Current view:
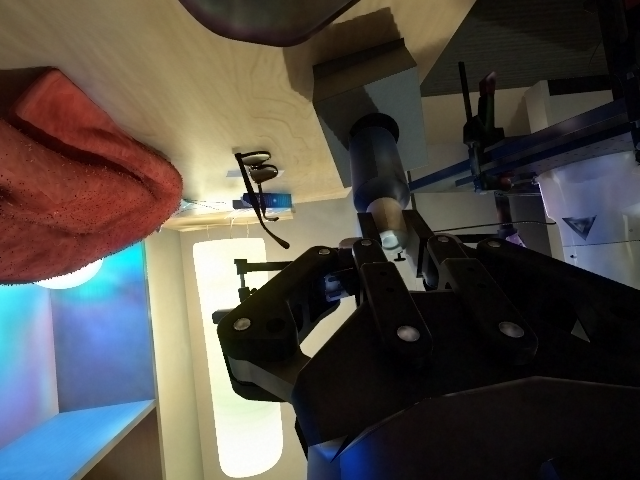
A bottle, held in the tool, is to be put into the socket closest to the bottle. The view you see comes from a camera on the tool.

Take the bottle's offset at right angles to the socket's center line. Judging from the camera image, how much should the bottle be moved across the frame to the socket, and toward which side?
2.8 mm toward the right
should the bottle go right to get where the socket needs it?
yes
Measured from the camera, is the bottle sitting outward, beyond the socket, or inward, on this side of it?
Outward
